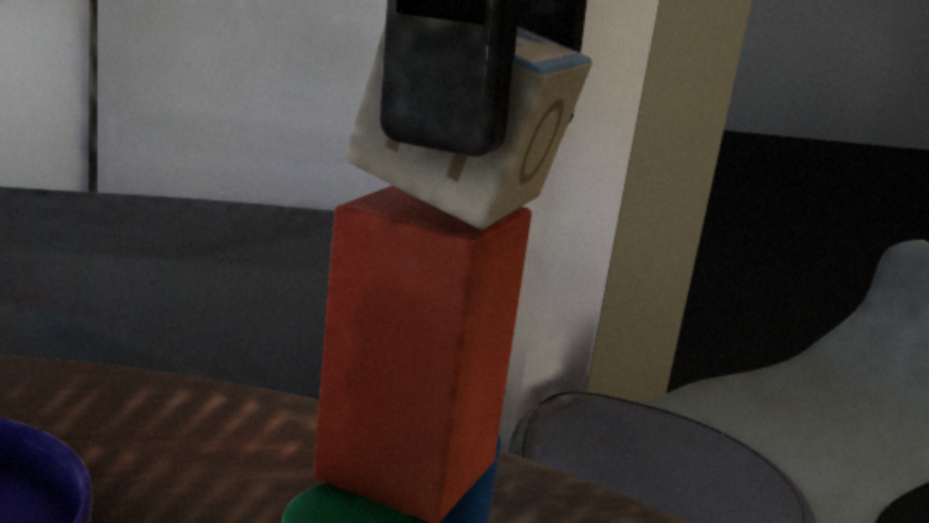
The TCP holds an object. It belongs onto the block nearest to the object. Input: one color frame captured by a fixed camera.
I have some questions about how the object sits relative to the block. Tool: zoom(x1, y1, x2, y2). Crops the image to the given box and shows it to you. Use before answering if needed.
zoom(300, 80, 630, 410)
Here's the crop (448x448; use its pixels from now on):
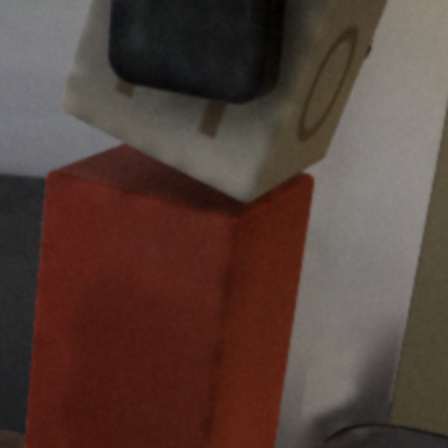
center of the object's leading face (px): (196, 137)
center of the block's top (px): (186, 171)
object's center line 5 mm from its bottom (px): (207, 106)
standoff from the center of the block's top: 4.8 mm
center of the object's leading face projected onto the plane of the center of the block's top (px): (192, 169)

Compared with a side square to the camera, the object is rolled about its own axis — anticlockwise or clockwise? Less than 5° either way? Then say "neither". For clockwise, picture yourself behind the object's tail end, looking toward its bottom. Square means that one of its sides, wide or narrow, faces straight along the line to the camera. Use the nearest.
clockwise

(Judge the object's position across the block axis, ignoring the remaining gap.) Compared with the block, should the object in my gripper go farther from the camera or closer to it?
It should go closer to the camera.

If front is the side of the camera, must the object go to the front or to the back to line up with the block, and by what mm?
To the front, 1.6 mm.

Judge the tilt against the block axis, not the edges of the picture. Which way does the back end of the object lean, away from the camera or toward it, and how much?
Toward the camera, 5 degrees.

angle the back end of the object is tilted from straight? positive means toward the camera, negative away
+5°

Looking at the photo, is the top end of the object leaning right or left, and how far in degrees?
Right, 12°

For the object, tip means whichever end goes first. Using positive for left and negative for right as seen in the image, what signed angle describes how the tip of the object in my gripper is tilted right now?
12°

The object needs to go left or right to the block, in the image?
Left
